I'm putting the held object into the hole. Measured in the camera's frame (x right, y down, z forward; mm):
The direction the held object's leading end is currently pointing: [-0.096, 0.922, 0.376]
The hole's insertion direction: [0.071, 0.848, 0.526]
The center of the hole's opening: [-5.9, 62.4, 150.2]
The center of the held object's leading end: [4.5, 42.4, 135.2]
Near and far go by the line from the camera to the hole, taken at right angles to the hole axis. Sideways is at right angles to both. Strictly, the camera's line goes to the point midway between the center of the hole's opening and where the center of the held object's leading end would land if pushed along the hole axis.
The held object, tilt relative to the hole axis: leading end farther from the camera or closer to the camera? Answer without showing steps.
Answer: Closer
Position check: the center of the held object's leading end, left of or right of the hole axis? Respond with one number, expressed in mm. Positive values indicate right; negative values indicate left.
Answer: 12
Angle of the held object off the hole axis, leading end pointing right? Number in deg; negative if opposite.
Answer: -10
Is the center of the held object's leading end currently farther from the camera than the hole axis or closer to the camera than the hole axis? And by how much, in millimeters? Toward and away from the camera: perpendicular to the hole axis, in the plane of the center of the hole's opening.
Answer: Closer, 3 mm
